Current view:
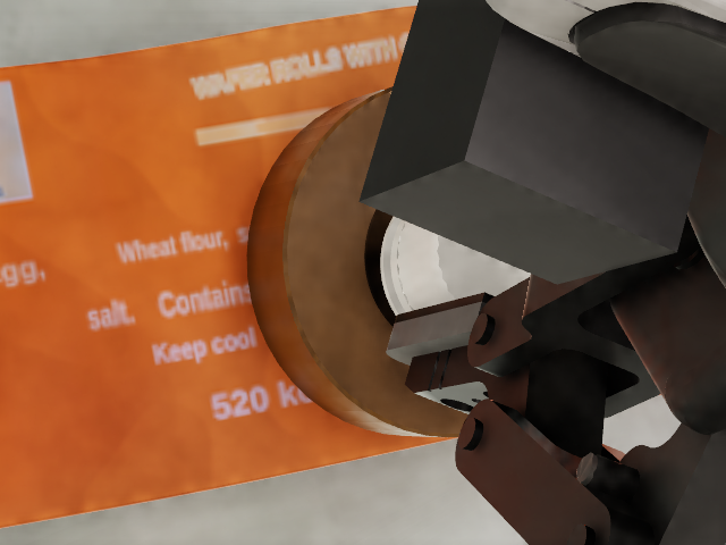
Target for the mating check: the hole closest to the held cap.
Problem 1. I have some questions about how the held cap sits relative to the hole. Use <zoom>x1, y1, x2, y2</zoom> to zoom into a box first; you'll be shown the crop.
<zoom>250, 130, 580, 460</zoom>
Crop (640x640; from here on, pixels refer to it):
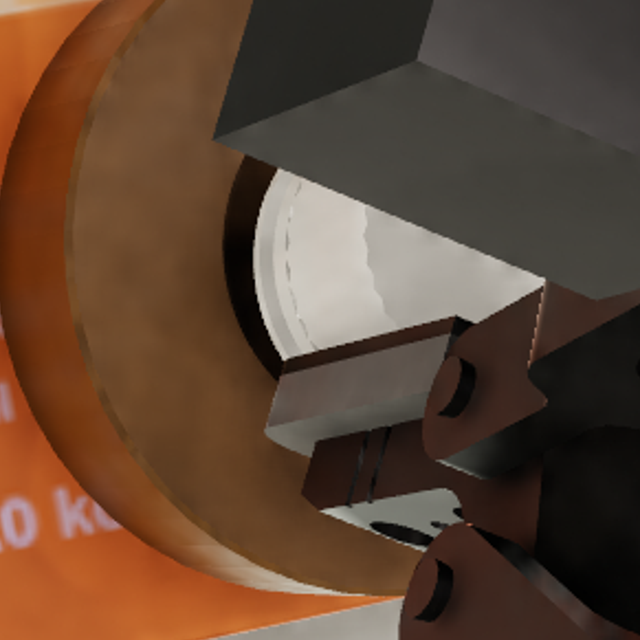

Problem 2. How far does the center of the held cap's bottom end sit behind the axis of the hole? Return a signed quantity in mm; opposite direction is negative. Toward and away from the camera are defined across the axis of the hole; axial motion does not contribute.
0

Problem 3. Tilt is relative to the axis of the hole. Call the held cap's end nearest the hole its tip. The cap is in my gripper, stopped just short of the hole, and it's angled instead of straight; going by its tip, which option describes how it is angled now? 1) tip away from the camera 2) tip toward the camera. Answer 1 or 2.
2

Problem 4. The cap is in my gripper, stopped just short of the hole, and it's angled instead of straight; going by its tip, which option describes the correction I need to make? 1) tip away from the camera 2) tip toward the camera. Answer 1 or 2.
1

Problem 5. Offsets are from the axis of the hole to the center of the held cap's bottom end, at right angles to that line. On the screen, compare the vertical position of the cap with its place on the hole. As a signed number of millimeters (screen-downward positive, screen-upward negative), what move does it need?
-2 mm

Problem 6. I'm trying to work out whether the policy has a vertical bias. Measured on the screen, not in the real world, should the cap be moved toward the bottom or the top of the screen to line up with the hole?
Top

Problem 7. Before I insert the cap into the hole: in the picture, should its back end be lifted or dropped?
Dropped

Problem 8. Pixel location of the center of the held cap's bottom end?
(409, 266)

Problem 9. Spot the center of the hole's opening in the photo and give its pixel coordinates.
(394, 246)

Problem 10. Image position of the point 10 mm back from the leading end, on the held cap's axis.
(457, 250)

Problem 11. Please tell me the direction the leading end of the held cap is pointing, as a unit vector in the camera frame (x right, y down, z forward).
[-0.40, 0.14, 0.91]

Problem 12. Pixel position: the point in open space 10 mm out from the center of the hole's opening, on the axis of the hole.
(439, 241)

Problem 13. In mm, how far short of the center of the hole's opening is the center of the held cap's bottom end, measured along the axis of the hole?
2 mm

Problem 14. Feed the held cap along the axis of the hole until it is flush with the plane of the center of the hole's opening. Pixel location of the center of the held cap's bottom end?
(400, 267)

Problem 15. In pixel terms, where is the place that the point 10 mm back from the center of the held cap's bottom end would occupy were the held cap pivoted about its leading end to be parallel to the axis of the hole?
(455, 260)
